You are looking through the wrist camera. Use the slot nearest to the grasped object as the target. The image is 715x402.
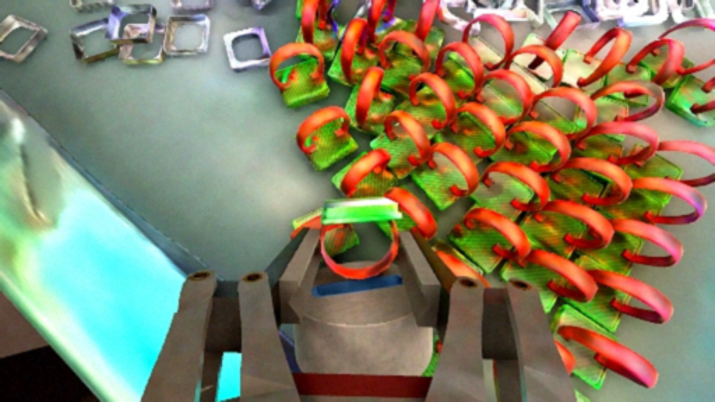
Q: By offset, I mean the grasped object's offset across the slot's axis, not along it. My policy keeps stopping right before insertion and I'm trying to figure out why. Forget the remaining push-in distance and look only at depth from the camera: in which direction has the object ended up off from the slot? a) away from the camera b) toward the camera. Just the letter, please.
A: a
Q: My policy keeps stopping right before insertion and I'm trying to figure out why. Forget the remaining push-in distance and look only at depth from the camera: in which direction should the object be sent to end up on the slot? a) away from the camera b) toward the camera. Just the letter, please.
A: b
